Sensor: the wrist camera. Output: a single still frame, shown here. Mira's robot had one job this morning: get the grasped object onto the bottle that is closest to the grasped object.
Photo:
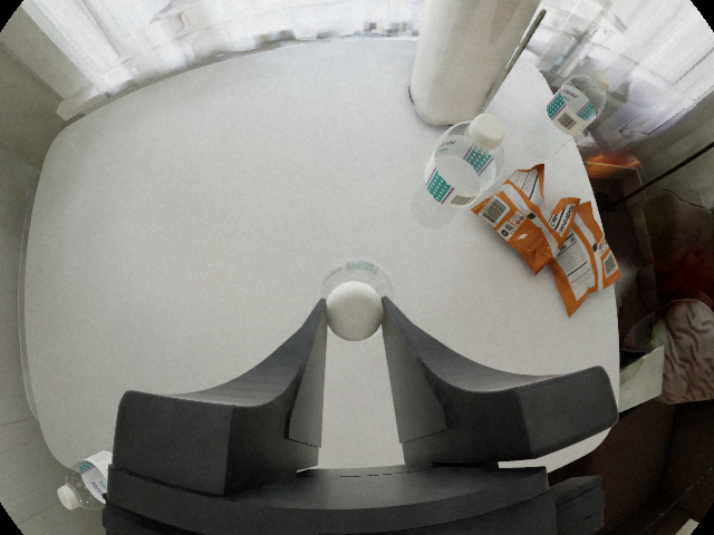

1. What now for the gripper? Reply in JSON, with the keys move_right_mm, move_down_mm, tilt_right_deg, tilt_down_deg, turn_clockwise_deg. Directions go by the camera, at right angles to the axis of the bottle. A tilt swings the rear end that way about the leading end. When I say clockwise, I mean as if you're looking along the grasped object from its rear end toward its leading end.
{"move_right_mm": 1.7, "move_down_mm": -8.9, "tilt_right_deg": -2, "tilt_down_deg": -16, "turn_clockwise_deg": 0}
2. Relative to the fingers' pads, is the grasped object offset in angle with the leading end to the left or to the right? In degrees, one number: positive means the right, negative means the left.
0
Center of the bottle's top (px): (356, 294)
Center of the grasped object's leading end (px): (353, 308)
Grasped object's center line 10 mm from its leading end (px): (354, 314)
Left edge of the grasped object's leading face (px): (325, 308)
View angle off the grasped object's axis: 15°
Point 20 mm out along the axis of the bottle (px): (357, 291)
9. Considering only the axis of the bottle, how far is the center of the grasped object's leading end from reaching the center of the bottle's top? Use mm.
Can't tell exactly when looking along the axis: roughly 9 to 27 mm. A look from the side would help.
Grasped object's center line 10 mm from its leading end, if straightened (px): (353, 308)
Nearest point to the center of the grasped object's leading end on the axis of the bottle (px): (357, 291)
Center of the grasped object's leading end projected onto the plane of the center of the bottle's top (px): (353, 309)
